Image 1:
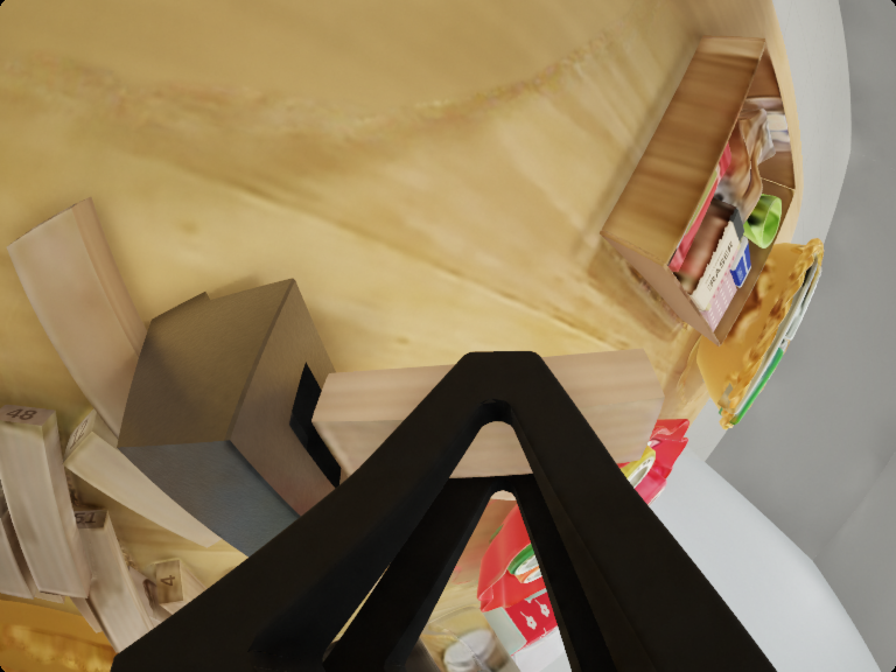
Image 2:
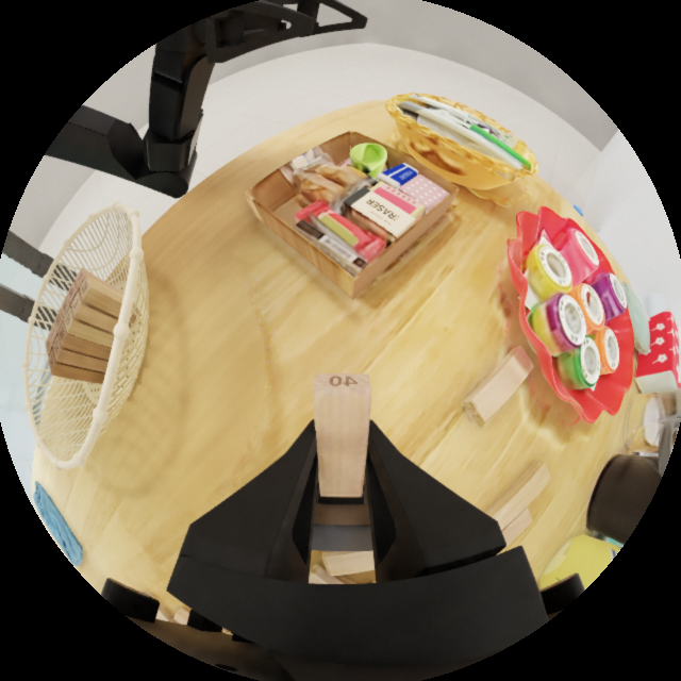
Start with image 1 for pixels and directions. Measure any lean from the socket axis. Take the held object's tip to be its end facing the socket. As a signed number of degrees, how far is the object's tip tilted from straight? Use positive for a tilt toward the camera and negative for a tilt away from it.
-5°
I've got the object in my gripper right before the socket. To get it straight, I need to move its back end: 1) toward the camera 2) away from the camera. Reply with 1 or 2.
2
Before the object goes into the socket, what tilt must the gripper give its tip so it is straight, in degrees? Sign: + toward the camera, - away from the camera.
+5°
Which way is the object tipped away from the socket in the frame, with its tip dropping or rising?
rising
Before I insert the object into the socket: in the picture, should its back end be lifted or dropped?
Lifted
